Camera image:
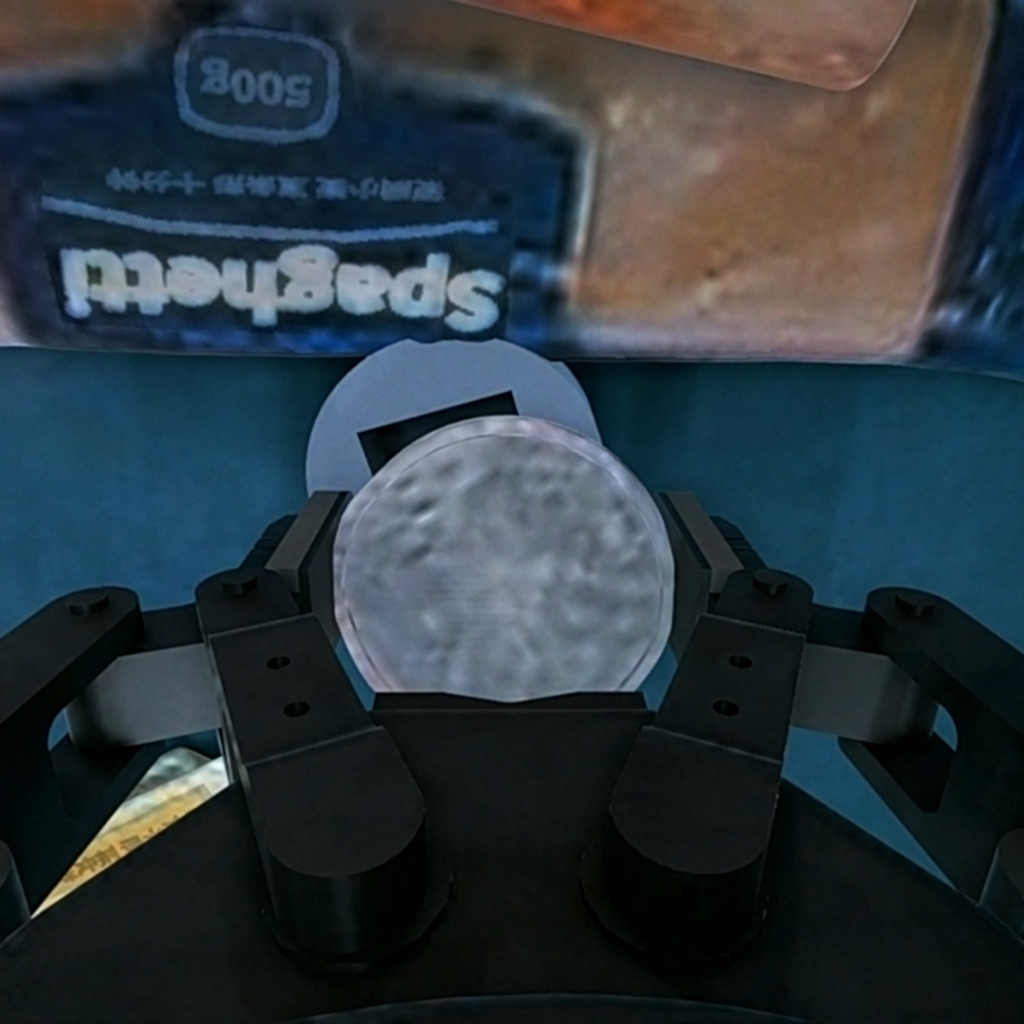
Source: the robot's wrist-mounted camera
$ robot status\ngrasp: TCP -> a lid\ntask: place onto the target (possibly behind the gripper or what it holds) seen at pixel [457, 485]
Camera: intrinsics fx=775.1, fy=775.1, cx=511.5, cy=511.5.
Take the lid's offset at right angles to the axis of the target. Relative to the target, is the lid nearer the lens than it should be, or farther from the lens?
Farther

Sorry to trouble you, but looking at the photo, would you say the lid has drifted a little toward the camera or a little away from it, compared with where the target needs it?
away

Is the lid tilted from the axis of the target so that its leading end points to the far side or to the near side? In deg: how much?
Far side, 11 degrees

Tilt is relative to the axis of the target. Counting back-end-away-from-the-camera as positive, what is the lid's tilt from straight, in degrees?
-11 degrees
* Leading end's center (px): (502, 581)
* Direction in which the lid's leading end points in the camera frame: [-0.02, -0.19, 0.98]

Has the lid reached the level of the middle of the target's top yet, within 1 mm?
No
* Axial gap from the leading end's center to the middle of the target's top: 15.2 mm
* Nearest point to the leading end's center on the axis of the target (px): (450, 514)
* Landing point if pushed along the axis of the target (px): (504, 546)
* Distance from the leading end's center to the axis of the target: 16.1 mm
